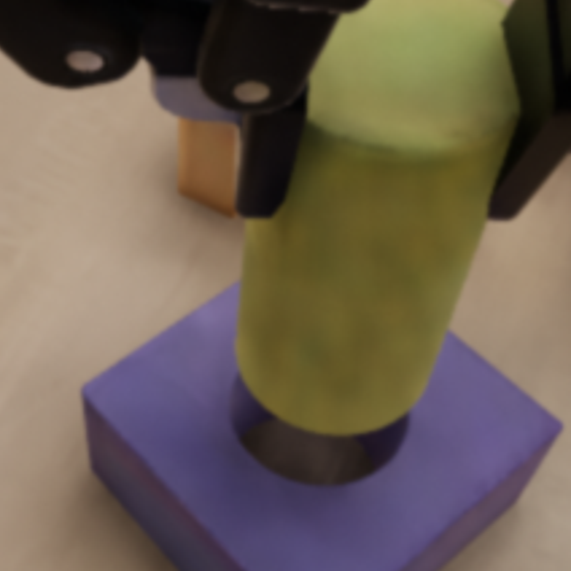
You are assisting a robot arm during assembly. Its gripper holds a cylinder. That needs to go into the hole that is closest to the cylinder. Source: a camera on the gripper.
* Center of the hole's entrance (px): (318, 405)
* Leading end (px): (332, 351)
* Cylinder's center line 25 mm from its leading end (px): (349, 273)
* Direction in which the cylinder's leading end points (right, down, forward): [0.01, 0.57, 0.82]
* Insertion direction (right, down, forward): [0.00, 0.58, 0.81]
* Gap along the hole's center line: 27 mm
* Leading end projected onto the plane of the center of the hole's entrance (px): (316, 421)
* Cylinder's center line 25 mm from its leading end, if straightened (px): (350, 271)

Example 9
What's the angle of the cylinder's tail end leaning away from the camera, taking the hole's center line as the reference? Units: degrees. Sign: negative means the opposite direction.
-1

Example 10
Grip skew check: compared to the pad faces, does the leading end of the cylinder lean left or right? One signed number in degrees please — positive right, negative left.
0

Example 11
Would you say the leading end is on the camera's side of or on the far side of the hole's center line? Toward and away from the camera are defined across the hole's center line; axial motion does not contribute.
Camera's side

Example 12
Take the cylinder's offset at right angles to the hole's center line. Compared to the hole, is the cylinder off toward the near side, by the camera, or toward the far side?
Toward the near side, 4 mm.
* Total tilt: 1°
